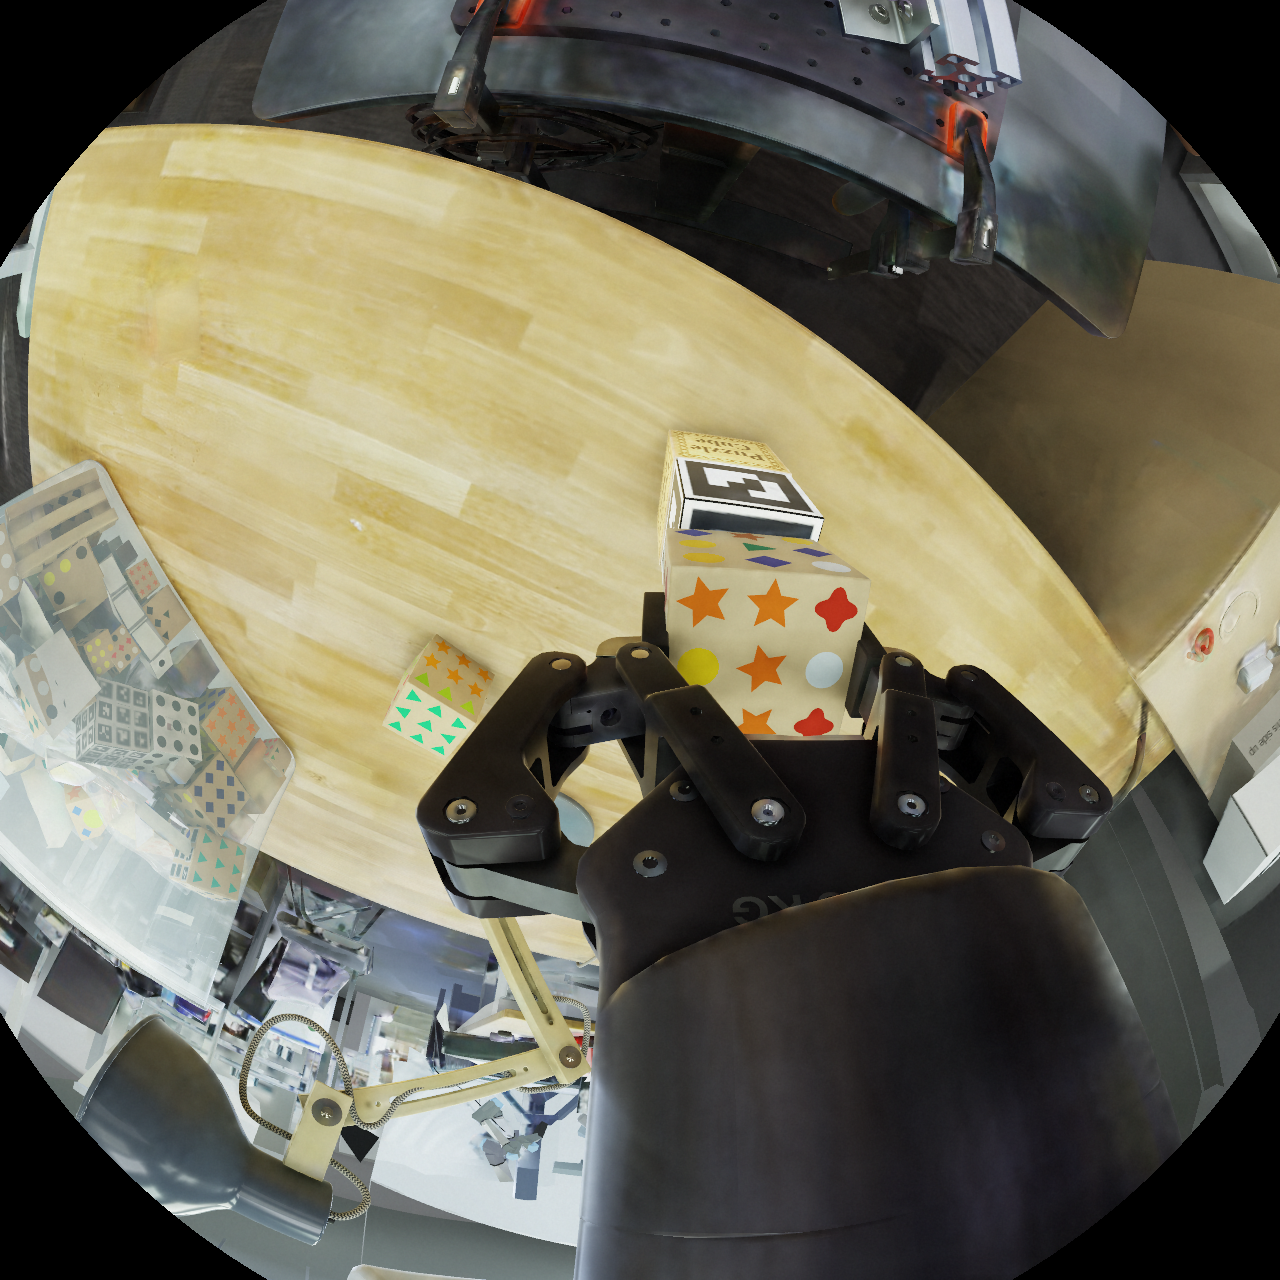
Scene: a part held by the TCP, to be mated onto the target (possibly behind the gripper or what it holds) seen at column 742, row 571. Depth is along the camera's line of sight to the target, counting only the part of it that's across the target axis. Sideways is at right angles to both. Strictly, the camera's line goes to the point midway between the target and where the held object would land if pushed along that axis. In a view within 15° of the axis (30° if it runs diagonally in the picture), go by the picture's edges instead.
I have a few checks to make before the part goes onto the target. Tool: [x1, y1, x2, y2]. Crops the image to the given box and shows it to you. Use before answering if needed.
[530, 440, 900, 810]
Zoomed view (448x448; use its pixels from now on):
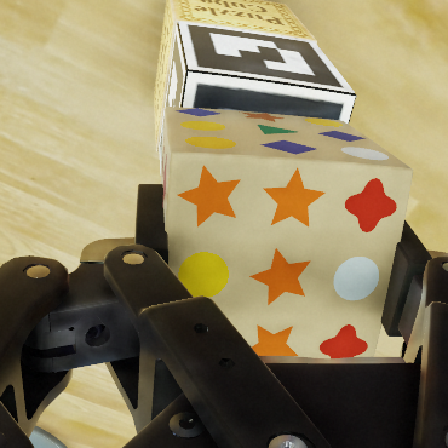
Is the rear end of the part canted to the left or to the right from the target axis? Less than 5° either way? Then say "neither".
neither
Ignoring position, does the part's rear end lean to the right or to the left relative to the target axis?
Right
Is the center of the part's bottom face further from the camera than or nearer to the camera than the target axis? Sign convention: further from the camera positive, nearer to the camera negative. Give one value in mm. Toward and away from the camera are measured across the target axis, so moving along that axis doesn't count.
+6.8
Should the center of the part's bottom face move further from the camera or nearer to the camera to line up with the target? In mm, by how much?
Nearer, 6.8 mm
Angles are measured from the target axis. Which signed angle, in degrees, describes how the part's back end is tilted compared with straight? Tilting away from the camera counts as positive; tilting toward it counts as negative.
-14°
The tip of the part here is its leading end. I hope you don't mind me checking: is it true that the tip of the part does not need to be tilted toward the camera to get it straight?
No
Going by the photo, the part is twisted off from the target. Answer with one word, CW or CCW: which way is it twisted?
CCW
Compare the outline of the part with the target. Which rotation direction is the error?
Counterclockwise
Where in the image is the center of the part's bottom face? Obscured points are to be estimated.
[248, 200]
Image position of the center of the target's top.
[257, 159]
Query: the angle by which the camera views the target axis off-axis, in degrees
30°
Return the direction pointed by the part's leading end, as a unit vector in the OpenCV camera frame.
[0.03, -0.38, 0.93]
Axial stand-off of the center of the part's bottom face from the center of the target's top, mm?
11.2 mm
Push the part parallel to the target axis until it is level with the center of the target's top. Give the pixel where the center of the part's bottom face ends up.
[243, 182]
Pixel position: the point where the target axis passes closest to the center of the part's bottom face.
[263, 176]
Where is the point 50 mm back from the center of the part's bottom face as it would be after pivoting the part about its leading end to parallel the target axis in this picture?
[275, 306]
